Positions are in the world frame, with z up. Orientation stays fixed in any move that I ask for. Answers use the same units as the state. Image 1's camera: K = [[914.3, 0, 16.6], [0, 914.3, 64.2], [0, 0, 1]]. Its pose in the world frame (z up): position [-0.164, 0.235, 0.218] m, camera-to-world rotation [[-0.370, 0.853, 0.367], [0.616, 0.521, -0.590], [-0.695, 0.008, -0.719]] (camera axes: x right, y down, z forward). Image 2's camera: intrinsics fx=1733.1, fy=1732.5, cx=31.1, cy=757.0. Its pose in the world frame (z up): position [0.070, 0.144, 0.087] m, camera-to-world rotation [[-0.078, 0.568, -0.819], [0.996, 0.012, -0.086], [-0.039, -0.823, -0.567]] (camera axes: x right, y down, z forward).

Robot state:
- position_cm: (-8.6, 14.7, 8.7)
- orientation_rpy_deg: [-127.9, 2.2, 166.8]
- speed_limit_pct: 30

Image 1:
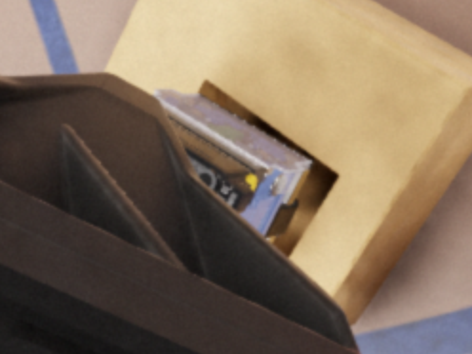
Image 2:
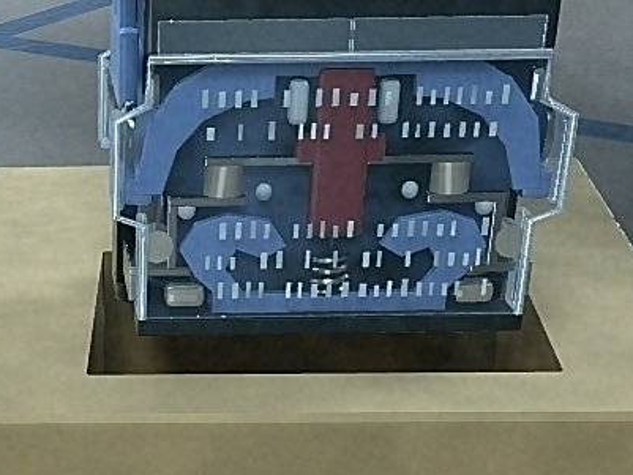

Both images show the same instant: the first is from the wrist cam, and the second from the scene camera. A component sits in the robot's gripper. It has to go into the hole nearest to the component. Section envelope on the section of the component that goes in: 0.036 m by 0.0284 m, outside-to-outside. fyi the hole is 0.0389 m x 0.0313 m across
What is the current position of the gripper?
(-8.6, 14.7, 8.7)

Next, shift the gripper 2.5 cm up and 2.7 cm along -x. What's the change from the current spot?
(-2.7, 0.0, 2.5)

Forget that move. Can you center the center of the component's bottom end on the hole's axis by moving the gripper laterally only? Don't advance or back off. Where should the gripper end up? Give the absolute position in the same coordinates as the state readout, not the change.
(-8.6, 14.8, 8.7)
